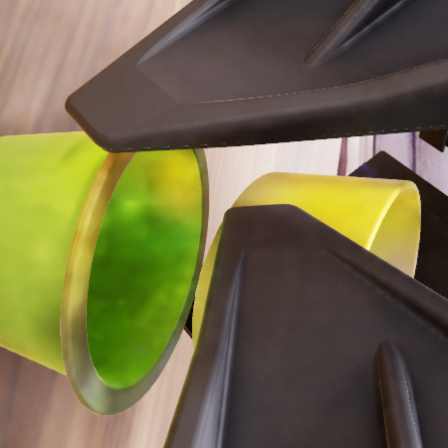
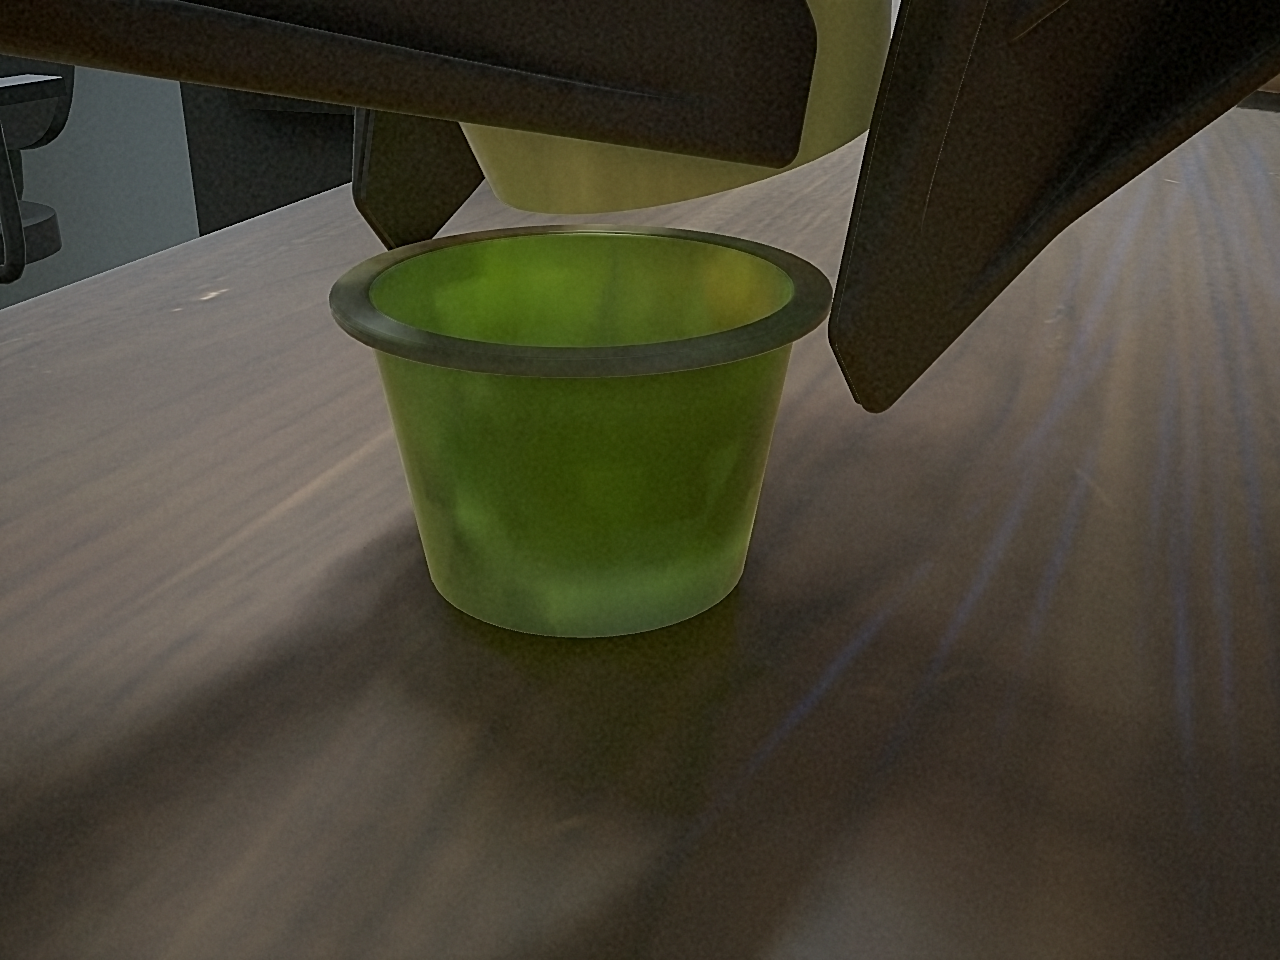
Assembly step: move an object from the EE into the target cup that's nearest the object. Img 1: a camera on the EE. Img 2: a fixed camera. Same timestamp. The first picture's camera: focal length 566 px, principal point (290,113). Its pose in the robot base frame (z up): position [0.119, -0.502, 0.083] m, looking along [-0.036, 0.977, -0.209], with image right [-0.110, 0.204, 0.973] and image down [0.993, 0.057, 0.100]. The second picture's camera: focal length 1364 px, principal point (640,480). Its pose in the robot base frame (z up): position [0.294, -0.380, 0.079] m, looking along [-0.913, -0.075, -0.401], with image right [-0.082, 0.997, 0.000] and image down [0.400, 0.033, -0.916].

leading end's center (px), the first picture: (252,271)
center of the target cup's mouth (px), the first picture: (157,254)
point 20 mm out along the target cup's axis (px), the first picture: (256,270)
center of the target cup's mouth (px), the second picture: (582,280)
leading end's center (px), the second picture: (686,140)
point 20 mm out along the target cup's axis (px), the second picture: (579,98)
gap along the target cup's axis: 16 mm
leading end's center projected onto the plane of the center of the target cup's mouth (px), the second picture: (684,290)
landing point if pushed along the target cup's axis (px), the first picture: (179,259)

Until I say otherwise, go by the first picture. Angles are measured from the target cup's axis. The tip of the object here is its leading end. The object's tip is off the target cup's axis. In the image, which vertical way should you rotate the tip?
Down

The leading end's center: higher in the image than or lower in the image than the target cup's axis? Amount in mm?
0 mm

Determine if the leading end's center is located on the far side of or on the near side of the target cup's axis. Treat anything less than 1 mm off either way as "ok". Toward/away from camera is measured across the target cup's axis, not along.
far side

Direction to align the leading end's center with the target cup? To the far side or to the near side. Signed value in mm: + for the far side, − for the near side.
-12

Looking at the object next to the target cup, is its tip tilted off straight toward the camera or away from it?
Its tip is tilted off away from the camera.

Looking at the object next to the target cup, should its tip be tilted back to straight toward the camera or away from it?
Its tip should be tilted back toward the camera.

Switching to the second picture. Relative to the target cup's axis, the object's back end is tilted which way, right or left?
left

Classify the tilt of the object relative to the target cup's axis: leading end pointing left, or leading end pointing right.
right

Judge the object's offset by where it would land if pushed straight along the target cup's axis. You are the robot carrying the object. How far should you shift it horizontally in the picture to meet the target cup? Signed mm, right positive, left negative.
-11 mm

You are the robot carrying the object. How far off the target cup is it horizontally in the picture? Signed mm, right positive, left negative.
+11 mm
